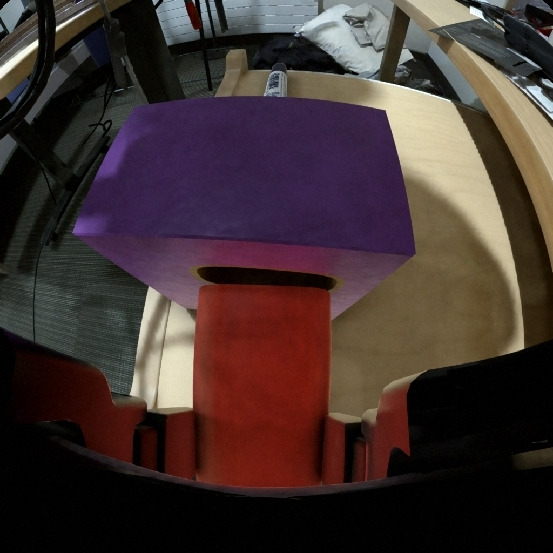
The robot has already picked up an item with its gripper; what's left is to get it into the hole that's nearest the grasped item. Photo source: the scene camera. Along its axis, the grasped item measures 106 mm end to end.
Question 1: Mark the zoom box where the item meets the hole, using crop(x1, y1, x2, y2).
crop(100, 210, 440, 550)
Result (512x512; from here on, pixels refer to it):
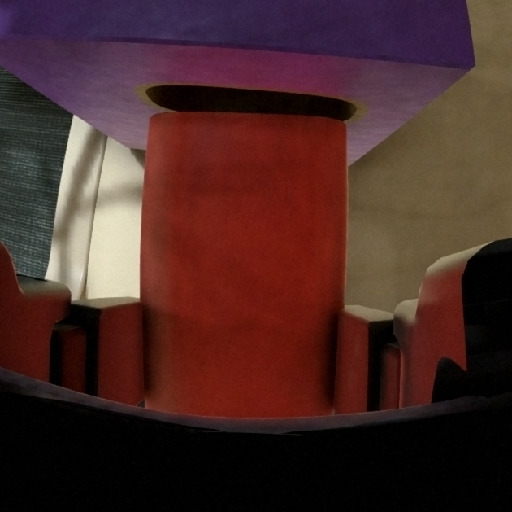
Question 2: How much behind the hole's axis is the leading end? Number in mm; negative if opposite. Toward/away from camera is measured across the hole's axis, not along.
4
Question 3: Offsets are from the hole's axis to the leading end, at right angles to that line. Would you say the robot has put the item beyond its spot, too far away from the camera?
Yes
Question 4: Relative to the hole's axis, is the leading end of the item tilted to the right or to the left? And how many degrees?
left, 3.1 degrees
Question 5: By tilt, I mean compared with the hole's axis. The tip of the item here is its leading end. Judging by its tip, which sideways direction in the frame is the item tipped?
Left
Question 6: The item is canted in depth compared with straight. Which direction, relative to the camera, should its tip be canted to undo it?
Toward the camera
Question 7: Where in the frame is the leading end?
(247, 125)
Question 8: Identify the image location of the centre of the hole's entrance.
(250, 106)
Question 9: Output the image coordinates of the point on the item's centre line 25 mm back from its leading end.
(243, 243)
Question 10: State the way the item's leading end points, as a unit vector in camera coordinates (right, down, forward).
[0.02, -0.94, 0.33]
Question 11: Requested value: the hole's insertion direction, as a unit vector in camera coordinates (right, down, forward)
[0.08, -0.95, 0.30]
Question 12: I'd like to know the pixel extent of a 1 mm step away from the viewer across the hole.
1.4
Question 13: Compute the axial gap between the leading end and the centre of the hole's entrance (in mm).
3 mm
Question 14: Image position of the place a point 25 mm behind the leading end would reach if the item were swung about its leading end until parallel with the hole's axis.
(236, 242)
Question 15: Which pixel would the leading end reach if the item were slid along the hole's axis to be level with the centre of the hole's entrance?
(248, 111)
